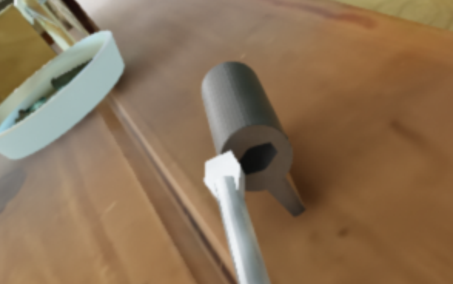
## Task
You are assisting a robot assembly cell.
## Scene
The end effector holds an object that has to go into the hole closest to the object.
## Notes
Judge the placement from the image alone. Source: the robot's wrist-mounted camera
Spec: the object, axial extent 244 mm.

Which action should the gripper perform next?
Move the object 0.0093 m right and 0.0045 m away from the camera. Then push it straight in.
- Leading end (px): (218, 157)
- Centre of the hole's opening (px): (256, 159)
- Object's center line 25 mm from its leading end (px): (231, 203)
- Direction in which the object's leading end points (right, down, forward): [-0.19, -0.42, 0.89]
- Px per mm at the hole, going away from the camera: 3.4
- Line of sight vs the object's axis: 26°
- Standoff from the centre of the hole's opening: 0.0017 m
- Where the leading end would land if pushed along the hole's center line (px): (218, 155)
